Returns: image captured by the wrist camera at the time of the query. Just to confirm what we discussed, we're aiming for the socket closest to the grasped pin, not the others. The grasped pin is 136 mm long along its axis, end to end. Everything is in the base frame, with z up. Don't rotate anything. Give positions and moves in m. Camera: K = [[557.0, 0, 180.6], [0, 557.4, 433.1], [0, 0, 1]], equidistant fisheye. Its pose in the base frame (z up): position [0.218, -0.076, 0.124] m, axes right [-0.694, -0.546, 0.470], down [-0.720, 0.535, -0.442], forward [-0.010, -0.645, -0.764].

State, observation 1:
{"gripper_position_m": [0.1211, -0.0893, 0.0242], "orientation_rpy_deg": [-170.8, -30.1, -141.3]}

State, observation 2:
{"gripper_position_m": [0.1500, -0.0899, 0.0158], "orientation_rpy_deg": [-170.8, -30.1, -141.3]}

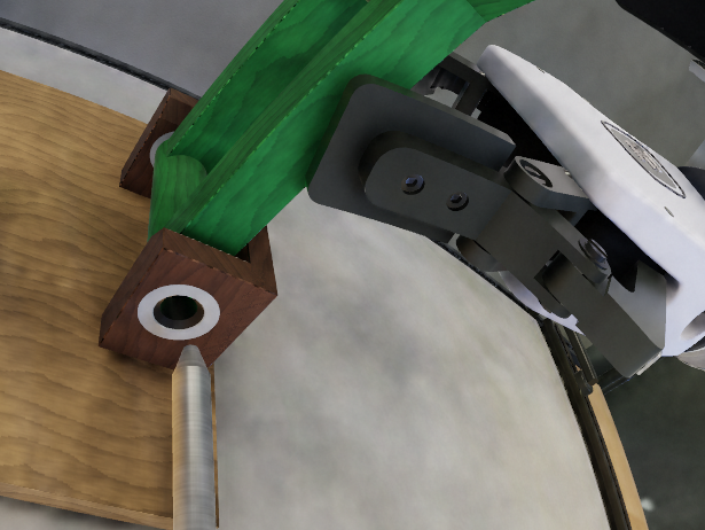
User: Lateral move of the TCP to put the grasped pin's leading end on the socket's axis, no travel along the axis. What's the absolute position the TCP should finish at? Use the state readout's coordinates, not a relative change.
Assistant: [0.1521, -0.0883, 0.0144]
